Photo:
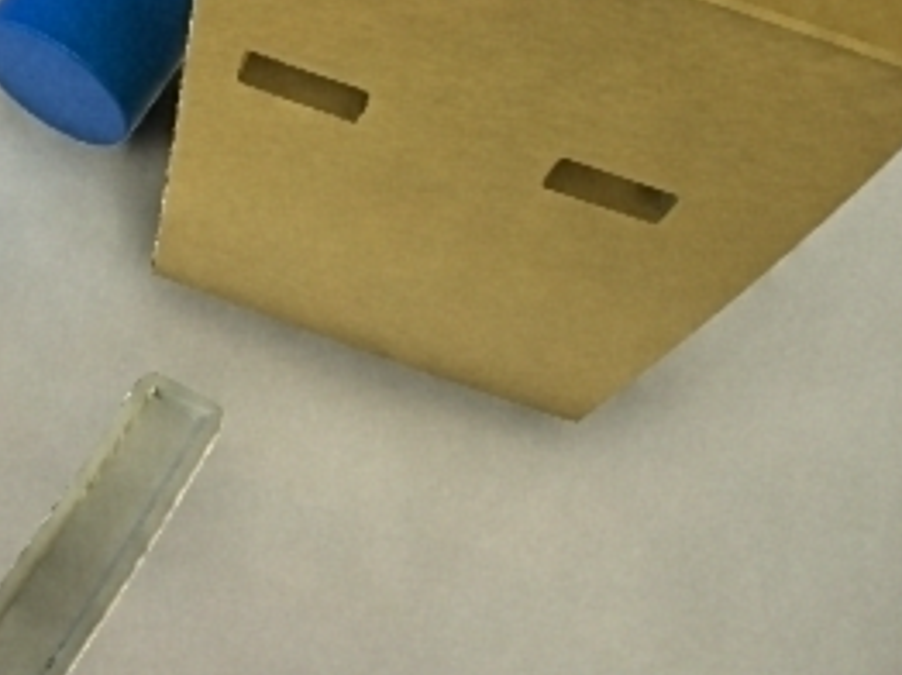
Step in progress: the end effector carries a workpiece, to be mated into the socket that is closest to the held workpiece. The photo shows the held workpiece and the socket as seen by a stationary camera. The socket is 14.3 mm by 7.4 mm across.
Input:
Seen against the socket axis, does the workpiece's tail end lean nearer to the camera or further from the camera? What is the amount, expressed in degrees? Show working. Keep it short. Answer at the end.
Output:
If it were straight, the workpiece would be seen about 75° from end-on
It's seen about 73° from end-on
Its tail end leans 75 - 73 = 2° nearer to the camera, so its leading end points further from the camera
=> 2 degrees nearer

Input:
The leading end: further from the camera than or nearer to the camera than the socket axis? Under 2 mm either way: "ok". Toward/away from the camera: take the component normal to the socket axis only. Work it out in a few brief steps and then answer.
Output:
Leading end at [187, 392], socket at [302, 87]
Gap along the axis ≈ 34.1 mm
Pushed straight in, it lands at [301, 110]
Its miss has a component of 21.7 px further from the camera
Scale that way ≈ 4.48 px/mm
Offset = 21.7 / 4.48 = 4.8 mm
=> further

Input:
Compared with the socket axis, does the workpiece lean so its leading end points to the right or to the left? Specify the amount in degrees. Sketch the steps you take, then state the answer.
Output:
Leading end at [187, 392]
30 mm back along its center line: [20, 647]
If it were straight, that would be at [59, 667]
The difference has a component of 44.2 px to the left
At about 10.73 px/mm, that's 44.2 / 10.73 = 4.1 mm
Its tail end leans asin(4.1 / 30) = 8° that way, so its leading end points to the right
=> 8 degrees right

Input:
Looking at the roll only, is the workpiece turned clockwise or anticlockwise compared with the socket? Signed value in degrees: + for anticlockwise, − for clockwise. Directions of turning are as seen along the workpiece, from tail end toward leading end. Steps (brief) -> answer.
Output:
Across its leading end, its midline runs from [146, 371] to [229, 413]
Matched to the socket, that would run from [146, 369] to [229, 414]
So it's rolled about 6° anticlockwise
=> 6
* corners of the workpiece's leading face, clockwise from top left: [146, 366], [230, 408], [229, 418], [146, 376]
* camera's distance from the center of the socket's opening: 14.4 cm
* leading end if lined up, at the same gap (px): [185, 377]
